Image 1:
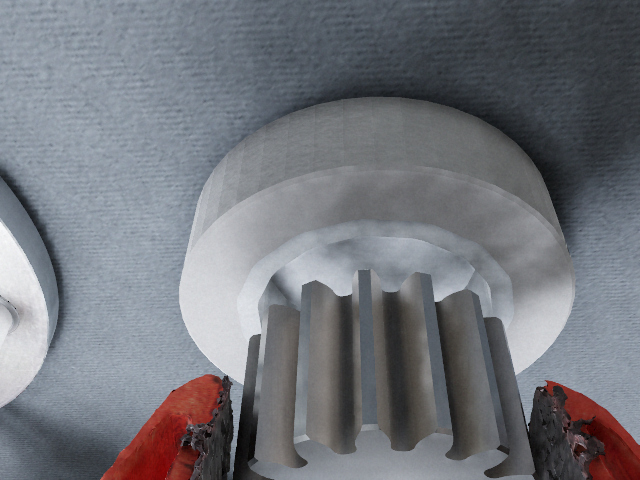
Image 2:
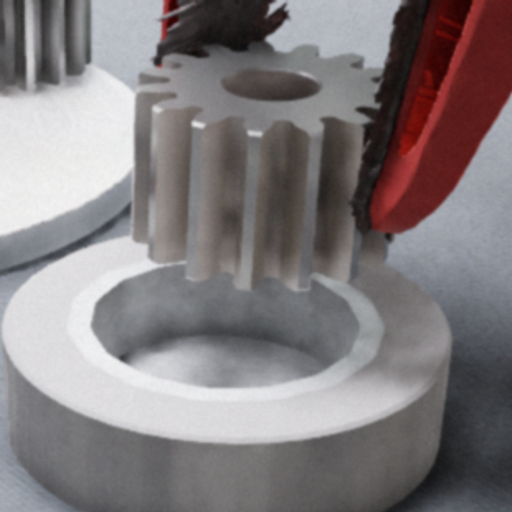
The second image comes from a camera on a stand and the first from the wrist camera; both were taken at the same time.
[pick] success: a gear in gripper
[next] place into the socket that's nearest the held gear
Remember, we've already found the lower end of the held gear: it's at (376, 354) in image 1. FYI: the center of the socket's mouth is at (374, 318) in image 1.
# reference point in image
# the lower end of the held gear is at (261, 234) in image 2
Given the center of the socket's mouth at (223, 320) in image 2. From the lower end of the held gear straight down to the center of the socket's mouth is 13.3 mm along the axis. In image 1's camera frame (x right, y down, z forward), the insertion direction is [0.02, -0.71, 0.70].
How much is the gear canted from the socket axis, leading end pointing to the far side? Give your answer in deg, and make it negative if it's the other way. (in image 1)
1.1
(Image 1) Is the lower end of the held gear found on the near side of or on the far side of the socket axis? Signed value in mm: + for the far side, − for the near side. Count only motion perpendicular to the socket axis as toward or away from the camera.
-7.5
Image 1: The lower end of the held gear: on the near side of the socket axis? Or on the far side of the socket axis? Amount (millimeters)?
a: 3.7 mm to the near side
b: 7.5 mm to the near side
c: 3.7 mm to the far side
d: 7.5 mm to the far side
b
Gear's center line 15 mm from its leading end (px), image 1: (380, 436)
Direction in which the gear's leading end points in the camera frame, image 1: [0.02, -0.70, 0.72]
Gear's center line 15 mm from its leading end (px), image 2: (267, 148)
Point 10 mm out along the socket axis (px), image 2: (226, 266)
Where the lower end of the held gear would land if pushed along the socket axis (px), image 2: (256, 306)
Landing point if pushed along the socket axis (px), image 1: (373, 292)
